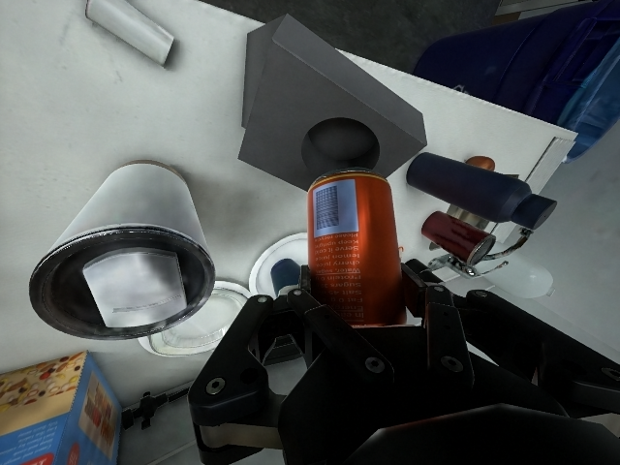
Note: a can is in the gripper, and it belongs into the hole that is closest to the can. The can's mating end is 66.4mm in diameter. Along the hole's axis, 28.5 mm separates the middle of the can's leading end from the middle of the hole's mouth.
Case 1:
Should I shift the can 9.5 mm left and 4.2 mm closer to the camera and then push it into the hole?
No. Tilt the can's rear end 9° left and 17° closer to the camera, pivoting on its leading end. Then make that move, and slide it straight in.
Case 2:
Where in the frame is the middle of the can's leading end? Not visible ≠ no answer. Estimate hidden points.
(346, 183)
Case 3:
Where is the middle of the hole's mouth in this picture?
(339, 154)
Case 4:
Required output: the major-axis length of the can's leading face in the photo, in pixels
69
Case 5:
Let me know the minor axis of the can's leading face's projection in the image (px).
31
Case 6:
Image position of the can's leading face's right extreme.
(381, 182)
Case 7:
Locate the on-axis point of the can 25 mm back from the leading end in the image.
(348, 212)
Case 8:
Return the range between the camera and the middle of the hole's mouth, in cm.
20.5 cm
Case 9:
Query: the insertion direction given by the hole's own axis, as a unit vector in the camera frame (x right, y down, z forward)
[0.16, -0.85, 0.50]
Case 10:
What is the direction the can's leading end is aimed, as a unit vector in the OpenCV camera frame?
[-0.01, -0.97, 0.25]
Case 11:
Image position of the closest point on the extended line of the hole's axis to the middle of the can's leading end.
(335, 178)
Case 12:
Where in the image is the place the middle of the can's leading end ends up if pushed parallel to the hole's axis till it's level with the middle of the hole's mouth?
(349, 159)
